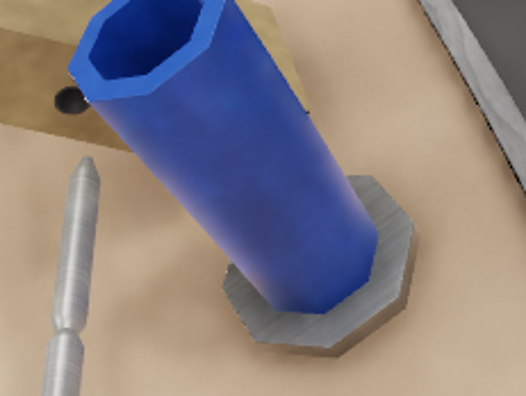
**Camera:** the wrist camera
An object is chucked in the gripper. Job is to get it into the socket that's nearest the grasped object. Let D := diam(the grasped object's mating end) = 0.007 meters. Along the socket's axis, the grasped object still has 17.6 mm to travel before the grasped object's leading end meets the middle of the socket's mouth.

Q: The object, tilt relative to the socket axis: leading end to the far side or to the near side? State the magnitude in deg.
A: 2.3 degrees to the far side

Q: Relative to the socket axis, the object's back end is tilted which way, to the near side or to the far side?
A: Near side

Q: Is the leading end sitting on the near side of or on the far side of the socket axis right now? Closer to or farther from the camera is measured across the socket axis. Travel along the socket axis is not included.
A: Far side

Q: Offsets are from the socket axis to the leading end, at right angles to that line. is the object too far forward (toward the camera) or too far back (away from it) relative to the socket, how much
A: too far back, 2.9 mm

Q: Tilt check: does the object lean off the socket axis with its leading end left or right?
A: Right

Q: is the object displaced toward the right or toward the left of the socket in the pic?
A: toward the right

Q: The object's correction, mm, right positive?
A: -1.9 mm

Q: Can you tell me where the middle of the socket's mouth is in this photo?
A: (73, 100)

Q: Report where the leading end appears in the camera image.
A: (87, 160)

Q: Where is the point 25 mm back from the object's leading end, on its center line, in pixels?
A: (77, 242)

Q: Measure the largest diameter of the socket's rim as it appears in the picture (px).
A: 32

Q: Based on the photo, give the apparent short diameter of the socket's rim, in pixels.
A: 24

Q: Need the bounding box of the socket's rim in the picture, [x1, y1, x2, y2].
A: [56, 88, 89, 112]

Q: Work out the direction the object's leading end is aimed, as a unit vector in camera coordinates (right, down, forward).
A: [0.05, -0.79, 0.61]

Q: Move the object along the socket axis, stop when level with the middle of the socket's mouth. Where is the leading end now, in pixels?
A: (81, 108)

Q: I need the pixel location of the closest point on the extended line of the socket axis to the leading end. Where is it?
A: (77, 151)

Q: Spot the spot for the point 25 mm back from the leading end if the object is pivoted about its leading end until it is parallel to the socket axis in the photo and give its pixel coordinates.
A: (96, 245)
